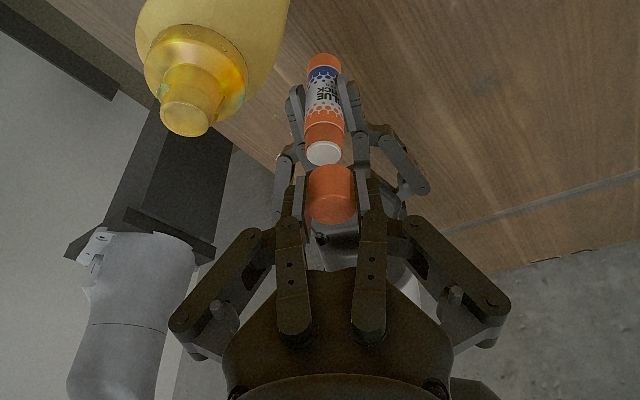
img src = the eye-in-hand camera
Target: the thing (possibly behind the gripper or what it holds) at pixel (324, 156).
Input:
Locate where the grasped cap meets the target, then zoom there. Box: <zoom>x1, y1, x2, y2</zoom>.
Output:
<zoom>260, 130, 410, 280</zoom>
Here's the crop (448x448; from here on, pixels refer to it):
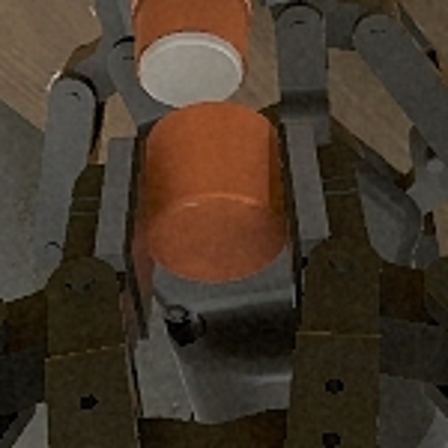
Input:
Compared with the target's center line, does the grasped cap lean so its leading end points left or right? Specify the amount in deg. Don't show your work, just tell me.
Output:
Left, 0.3°
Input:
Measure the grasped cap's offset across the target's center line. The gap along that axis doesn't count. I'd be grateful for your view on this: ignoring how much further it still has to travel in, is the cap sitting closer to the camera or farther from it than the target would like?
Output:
closer
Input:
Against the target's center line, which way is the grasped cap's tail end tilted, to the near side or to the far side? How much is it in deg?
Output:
Near side, 3.9°
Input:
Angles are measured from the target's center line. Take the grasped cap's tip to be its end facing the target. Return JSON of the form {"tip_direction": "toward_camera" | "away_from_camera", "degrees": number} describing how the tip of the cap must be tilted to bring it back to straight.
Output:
{"tip_direction": "toward_camera", "degrees": 3.9}
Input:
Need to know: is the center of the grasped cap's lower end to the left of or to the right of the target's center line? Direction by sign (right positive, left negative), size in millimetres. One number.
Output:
4.2
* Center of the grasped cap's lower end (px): [212, 148]
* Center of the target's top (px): [191, 77]
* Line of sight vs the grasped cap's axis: 47.6°
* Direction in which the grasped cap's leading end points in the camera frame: [0.00, -0.78, 0.63]
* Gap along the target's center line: 21.4 mm
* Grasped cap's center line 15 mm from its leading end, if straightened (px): [214, 208]
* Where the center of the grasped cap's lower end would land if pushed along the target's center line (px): [210, 70]
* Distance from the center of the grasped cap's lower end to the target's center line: 4.7 mm
